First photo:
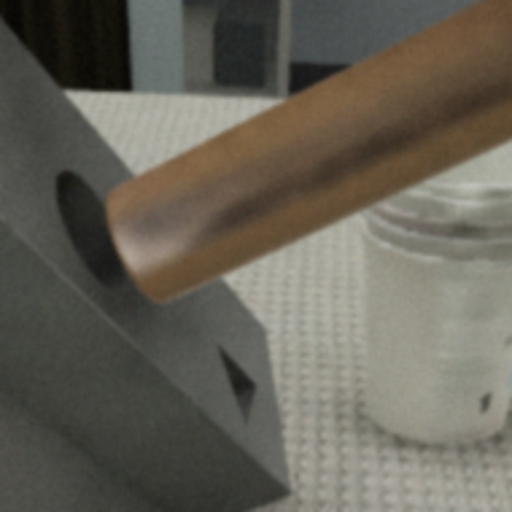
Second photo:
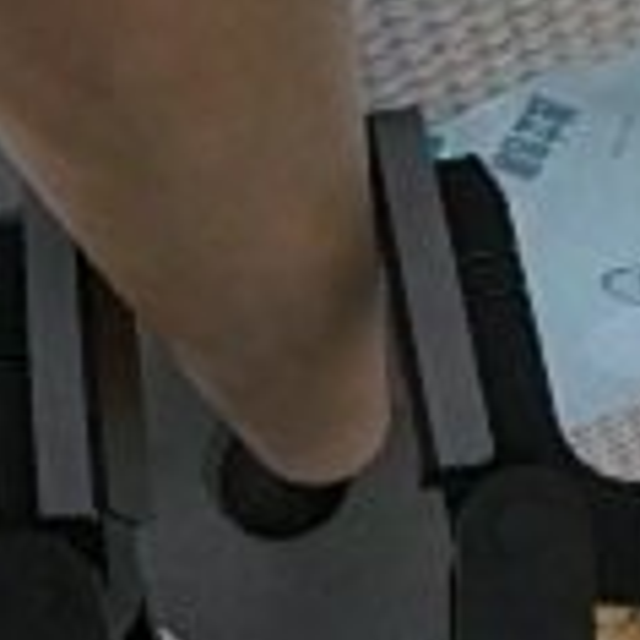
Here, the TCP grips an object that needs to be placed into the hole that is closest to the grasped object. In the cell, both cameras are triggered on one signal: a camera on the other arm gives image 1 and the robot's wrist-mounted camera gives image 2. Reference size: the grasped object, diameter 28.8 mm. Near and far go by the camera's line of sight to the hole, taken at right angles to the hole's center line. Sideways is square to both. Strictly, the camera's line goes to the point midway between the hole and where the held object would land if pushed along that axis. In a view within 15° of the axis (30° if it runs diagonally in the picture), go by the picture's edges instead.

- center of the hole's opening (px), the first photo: x=93, y=231
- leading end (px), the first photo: x=135, y=249
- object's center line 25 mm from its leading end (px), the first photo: x=222, y=206
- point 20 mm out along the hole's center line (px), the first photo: x=159, y=198
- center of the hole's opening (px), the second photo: x=276, y=467
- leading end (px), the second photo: x=316, y=414
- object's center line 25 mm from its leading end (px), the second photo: x=307, y=392
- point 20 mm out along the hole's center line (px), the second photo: x=266, y=455
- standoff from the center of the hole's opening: 12.3 mm
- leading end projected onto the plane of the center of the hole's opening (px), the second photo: x=320, y=423
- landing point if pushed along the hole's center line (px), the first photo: x=94, y=269
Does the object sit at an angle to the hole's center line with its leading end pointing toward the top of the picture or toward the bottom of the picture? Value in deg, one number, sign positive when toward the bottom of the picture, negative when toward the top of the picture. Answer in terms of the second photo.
+0.2
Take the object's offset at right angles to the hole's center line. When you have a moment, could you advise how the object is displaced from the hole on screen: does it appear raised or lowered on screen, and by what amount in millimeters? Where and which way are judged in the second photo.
Raised, 9.4 mm
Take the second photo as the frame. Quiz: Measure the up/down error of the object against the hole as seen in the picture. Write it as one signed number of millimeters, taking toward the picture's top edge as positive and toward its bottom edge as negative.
+9.4 mm
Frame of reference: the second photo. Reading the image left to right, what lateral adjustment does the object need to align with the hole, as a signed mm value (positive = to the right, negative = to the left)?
-9.0 mm
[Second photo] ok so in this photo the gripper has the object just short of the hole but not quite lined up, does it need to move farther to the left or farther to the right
farther to the left
